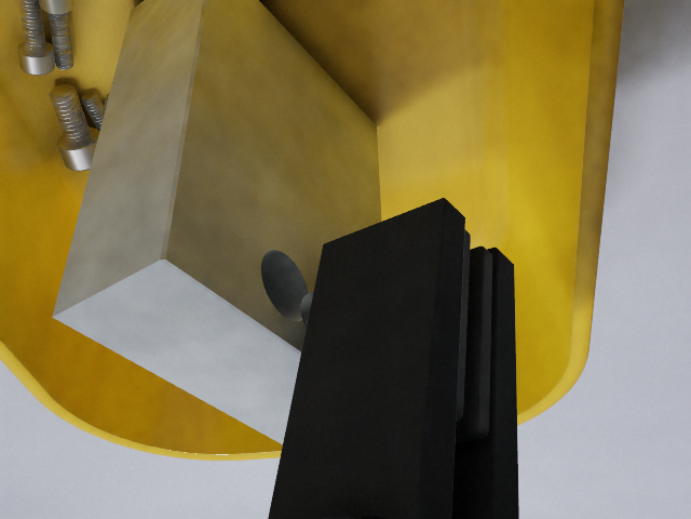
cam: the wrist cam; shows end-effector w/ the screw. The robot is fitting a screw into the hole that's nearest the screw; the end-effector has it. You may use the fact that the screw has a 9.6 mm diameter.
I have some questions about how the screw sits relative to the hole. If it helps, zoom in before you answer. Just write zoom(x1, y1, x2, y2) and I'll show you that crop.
zoom(110, 150, 390, 430)
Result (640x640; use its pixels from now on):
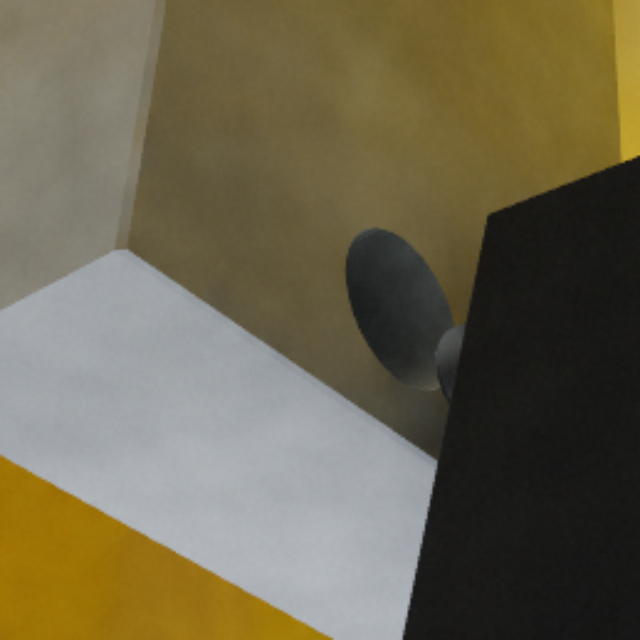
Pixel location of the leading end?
[467, 380]
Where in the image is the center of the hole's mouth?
[402, 308]
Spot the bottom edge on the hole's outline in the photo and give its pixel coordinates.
[438, 388]
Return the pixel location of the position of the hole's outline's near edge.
[358, 326]
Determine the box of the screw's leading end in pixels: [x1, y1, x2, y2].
[431, 330, 502, 431]
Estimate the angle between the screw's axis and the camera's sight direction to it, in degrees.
55 degrees
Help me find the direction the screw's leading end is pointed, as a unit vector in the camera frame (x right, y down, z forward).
[-0.77, 0.37, 0.51]
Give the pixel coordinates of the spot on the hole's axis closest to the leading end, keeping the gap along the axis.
[423, 299]
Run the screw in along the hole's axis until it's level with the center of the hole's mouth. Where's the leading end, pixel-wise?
[447, 389]
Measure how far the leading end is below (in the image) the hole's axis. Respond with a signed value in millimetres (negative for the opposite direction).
8.2
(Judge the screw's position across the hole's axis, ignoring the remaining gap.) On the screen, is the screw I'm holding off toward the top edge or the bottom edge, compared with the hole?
bottom
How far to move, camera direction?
1.3 mm toward the camera.
